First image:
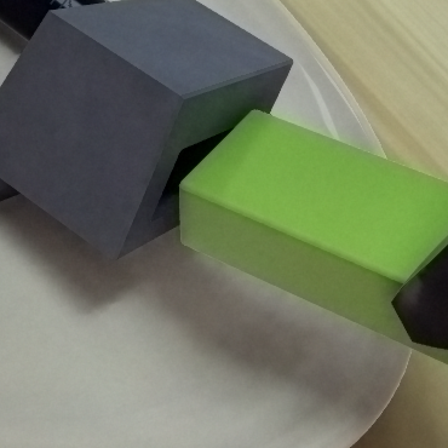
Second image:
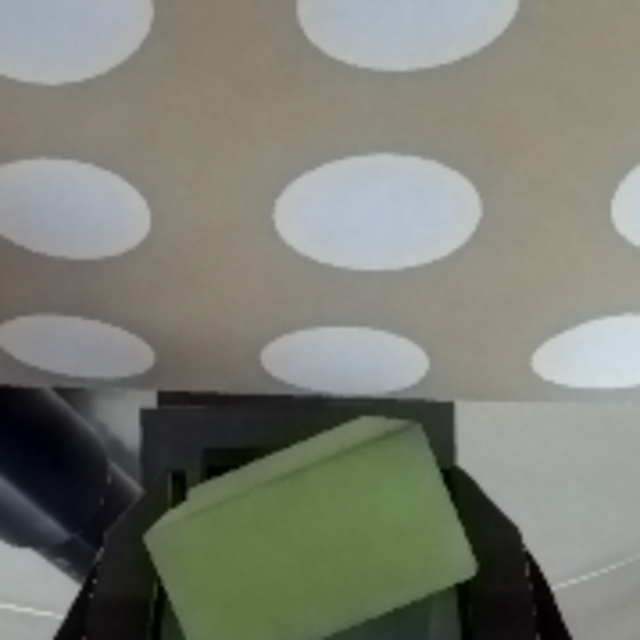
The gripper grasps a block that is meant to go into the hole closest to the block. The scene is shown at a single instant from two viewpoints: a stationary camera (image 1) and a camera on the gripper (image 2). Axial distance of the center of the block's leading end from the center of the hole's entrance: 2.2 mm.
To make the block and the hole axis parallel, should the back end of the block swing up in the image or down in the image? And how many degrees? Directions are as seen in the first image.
down, 10°

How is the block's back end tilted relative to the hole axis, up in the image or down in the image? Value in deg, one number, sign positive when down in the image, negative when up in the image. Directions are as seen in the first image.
-10

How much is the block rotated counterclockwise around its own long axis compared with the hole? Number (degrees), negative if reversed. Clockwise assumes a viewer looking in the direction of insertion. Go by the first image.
22

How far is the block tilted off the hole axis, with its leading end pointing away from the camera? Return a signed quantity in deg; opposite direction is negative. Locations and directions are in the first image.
6

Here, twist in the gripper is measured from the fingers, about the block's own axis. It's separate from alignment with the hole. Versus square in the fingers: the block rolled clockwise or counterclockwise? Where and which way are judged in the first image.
counterclockwise
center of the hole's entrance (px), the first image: (203, 168)
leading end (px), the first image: (216, 173)
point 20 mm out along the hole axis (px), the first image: (306, 237)
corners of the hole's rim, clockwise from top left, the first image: (180, 149), (253, 119), (223, 184), (149, 223)
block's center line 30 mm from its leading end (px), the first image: (388, 245)
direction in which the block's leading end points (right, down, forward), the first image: [-0.86, -0.35, 0.36]
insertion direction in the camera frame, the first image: [-0.80, -0.53, 0.28]
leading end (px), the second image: (299, 502)
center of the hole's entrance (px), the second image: (302, 503)
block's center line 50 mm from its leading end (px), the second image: (306, 533)
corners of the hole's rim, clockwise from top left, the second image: (200, 447), (402, 443), (405, 559), (202, 562)
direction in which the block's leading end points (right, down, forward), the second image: [0.01, -0.14, 0.99]
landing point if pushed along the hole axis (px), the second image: (299, 505)
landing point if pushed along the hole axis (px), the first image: (205, 166)

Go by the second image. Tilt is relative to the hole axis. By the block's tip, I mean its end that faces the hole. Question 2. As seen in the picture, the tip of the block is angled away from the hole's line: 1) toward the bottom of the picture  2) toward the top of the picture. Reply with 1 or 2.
2
